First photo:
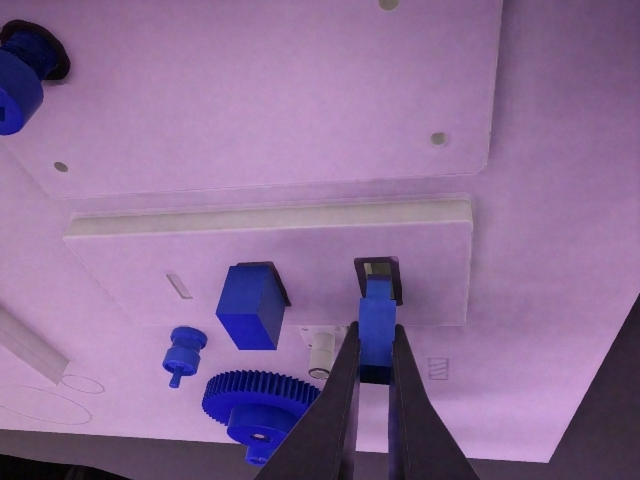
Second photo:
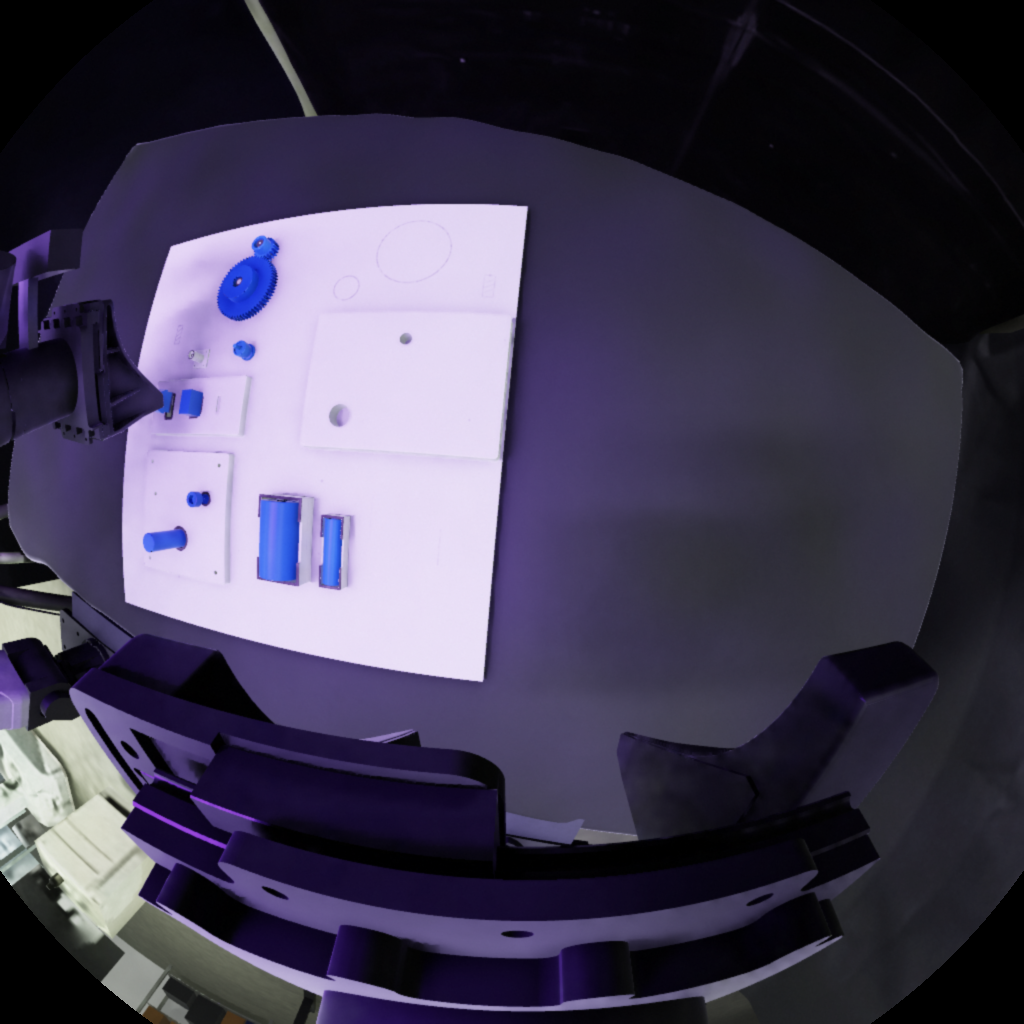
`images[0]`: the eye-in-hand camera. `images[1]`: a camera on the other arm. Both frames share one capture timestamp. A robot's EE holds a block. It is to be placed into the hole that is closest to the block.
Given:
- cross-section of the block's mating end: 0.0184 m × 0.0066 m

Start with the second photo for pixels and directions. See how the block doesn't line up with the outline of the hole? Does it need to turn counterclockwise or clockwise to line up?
counterclockwise
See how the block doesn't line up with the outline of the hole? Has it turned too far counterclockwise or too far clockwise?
clockwise
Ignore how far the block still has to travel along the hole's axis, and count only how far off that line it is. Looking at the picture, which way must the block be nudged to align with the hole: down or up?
Down
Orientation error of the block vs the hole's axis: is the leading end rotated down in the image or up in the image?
up
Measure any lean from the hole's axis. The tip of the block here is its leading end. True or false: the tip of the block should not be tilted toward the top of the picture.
True
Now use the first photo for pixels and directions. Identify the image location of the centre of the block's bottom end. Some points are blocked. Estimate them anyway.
[378, 294]
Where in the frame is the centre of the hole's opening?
[379, 283]
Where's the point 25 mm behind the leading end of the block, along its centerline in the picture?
[374, 371]
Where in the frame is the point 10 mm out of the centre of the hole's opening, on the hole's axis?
[378, 312]
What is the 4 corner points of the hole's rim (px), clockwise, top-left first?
[363, 263], [390, 262], [395, 301], [370, 301]
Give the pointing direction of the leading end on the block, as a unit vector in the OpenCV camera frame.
[0.12, -0.72, 0.68]
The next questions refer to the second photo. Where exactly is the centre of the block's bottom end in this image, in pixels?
[169, 402]
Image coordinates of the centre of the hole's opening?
[169, 406]
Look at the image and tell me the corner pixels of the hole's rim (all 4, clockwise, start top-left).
[168, 396], [173, 395], [170, 416], [165, 417]
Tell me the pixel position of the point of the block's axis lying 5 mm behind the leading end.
[166, 401]
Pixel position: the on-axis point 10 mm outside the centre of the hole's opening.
[162, 404]
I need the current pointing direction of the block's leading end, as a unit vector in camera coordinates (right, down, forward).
[0.03, -0.11, 0.99]
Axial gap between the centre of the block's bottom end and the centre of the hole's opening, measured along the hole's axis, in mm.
2 mm
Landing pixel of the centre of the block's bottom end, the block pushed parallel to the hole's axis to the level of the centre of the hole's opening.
[170, 402]
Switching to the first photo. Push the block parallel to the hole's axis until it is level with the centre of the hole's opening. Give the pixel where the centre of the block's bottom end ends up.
[378, 290]
